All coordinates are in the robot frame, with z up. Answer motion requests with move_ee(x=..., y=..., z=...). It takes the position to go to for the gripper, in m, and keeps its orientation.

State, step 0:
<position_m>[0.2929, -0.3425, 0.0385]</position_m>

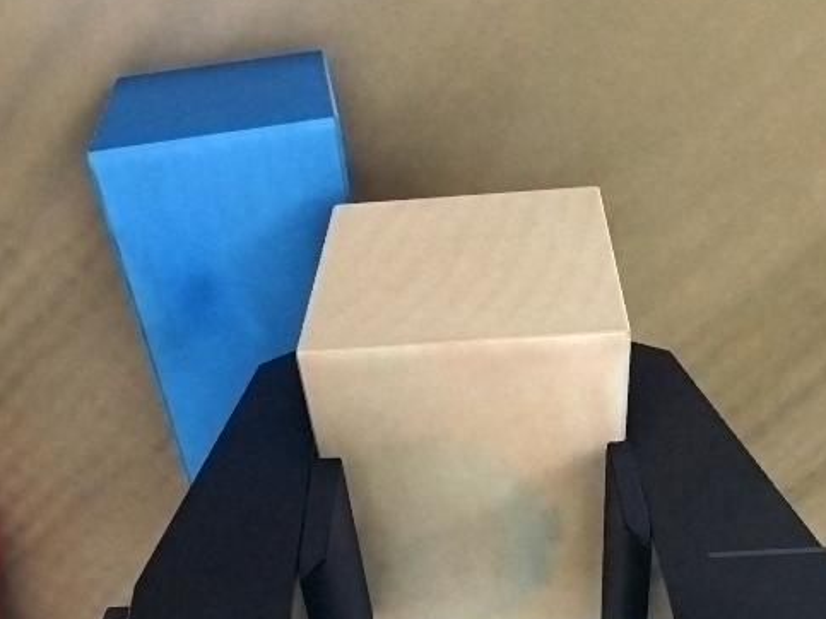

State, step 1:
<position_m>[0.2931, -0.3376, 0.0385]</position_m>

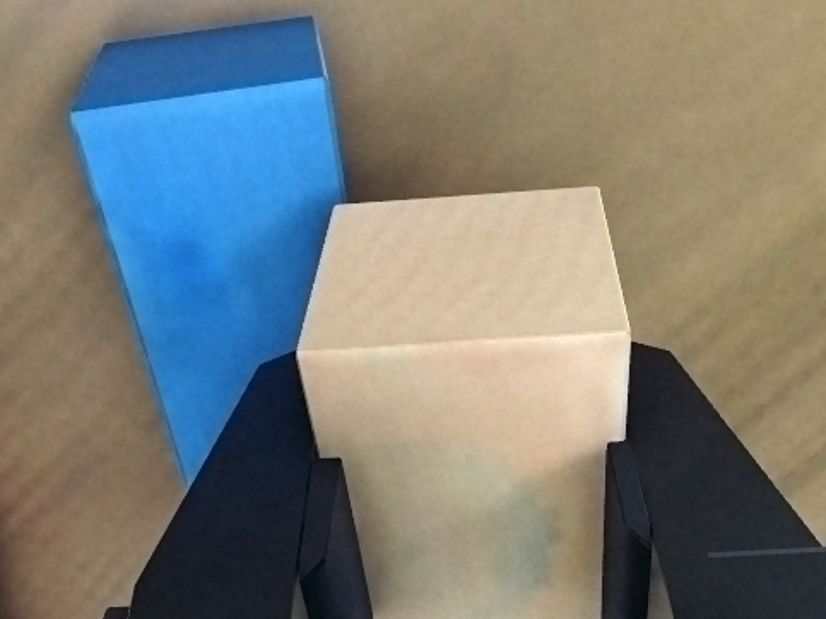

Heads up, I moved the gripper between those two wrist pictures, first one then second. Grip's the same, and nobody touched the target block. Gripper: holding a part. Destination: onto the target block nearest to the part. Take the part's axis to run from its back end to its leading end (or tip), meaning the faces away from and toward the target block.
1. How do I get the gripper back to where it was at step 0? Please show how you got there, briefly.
Now at [0.2931, -0.3376, 0.0385]
Move by [-0.0002, -0.0049, 0.0000]
x: 0.2931 - 0.0002 = 0.2929
y: -0.3376 - 0.0049 = -0.3425
z: 0.0385 + 0.0000 = 0.0385
Answer: move_ee(x=0.2929, y=-0.3425, z=0.0385)
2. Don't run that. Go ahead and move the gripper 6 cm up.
move_ee(x=0.2931, y=-0.3376, z=0.0985)
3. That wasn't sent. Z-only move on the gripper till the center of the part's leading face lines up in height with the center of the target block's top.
move_ee(x=0.2931, y=-0.3376, z=0.0289)
